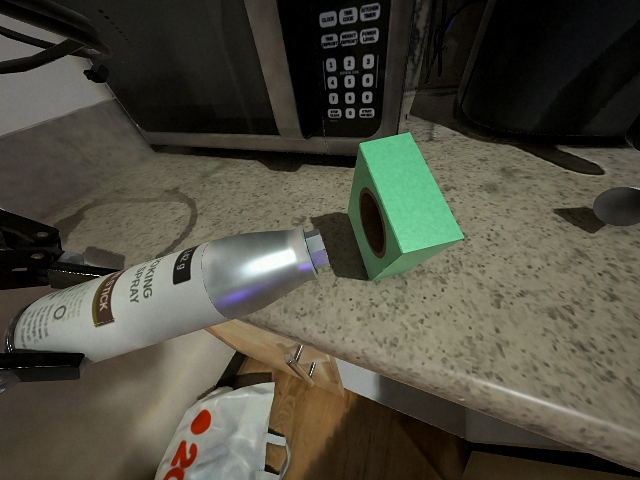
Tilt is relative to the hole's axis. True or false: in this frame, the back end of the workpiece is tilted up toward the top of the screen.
False
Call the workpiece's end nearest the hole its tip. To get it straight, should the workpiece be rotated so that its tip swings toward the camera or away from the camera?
Away from the camera
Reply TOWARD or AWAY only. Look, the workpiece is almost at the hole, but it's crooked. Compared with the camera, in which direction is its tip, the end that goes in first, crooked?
TOWARD
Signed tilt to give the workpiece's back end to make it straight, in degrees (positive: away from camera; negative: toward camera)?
-4°
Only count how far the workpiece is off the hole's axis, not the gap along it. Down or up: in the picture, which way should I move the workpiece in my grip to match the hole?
up
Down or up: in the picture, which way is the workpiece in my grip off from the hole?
down
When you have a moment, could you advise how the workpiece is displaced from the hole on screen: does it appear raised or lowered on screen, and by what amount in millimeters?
Lowered, 7.7 mm
